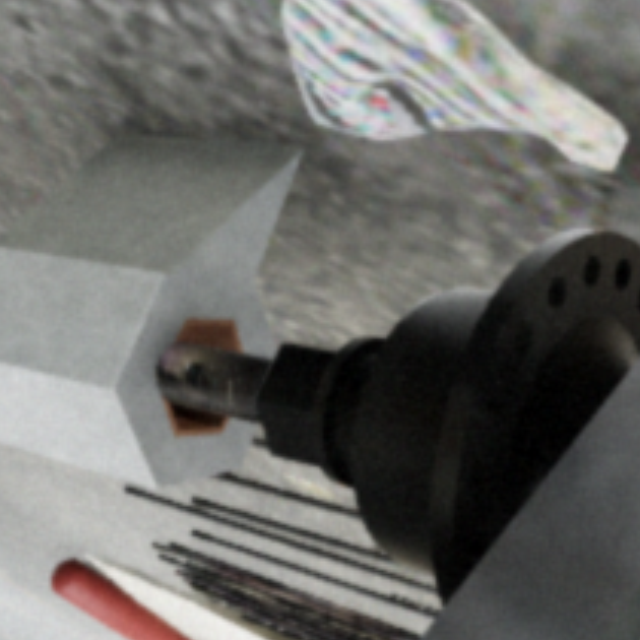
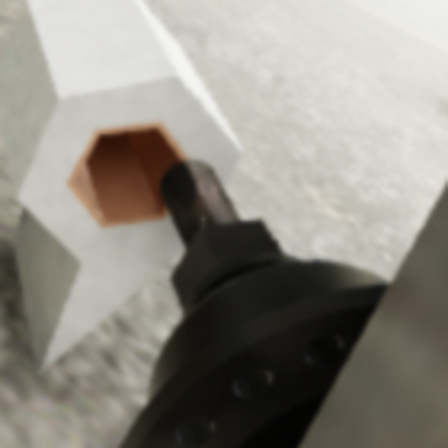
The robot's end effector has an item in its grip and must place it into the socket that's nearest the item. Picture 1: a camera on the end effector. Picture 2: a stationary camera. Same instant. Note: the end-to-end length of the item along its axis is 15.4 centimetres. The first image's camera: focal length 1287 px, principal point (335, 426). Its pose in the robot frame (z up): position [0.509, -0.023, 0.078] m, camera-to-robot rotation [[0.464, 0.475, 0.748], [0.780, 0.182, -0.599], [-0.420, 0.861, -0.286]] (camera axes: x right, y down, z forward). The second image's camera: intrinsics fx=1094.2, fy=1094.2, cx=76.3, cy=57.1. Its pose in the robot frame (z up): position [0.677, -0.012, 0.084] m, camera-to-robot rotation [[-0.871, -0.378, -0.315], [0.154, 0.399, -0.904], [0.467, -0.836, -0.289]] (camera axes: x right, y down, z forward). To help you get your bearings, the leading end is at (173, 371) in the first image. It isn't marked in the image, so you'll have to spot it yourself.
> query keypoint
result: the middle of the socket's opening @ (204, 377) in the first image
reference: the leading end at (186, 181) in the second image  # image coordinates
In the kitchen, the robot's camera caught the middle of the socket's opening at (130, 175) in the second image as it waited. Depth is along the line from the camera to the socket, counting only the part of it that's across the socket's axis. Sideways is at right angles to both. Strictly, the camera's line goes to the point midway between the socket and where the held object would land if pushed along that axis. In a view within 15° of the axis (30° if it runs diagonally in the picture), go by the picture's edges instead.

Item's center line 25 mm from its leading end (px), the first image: (334, 406)
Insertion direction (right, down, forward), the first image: [-0.78, -0.18, 0.60]
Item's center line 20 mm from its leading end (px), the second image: (231, 269)
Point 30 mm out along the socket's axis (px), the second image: (187, 316)
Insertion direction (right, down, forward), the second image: [-0.15, -0.40, 0.90]
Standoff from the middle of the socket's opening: 1.5 mm
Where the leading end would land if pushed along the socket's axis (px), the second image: (183, 175)
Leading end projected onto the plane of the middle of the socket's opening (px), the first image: (165, 369)
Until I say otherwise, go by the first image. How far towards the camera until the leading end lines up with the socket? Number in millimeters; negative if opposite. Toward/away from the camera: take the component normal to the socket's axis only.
-7.1
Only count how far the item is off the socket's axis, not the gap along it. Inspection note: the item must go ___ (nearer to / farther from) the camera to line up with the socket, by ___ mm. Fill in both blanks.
Farther from, 7.1 mm
